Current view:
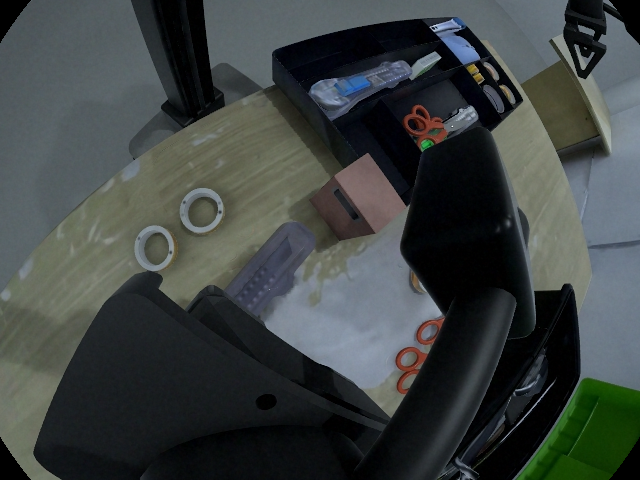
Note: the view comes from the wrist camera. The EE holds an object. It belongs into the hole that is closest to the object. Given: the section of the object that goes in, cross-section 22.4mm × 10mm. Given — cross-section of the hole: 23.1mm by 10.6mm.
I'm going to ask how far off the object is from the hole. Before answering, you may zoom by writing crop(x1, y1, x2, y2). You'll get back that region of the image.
crop(170, 110, 420, 360)
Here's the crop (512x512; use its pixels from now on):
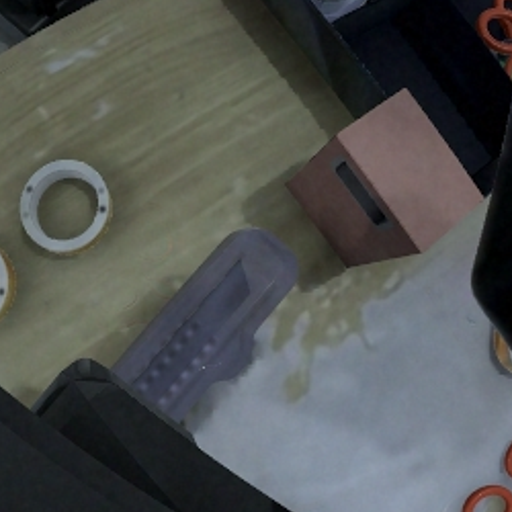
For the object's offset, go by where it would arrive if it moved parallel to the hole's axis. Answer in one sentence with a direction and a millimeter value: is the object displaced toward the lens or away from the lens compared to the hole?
It is displaced 6.8 mm toward the lens.
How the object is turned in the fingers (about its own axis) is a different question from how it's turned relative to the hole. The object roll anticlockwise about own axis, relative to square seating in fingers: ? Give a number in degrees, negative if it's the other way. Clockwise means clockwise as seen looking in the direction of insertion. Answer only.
-1
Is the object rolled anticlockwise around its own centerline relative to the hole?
No
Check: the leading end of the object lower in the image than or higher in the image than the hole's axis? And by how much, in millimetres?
3.9 mm higher
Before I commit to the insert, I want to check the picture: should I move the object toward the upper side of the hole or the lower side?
Move it toward the lower side in the picture.
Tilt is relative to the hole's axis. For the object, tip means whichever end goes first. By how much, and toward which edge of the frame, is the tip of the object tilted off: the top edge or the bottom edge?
11° toward the top edge
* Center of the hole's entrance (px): (360, 194)
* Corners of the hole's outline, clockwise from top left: (333, 169), (344, 160), (388, 221), (375, 226)
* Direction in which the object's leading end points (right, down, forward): [0.62, -0.74, 0.25]
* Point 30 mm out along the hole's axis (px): (287, 251)
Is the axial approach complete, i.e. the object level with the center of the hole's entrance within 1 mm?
No
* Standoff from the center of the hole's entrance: 32.5 mm
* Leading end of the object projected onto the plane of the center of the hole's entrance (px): (360, 178)
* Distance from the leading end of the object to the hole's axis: 7.9 mm
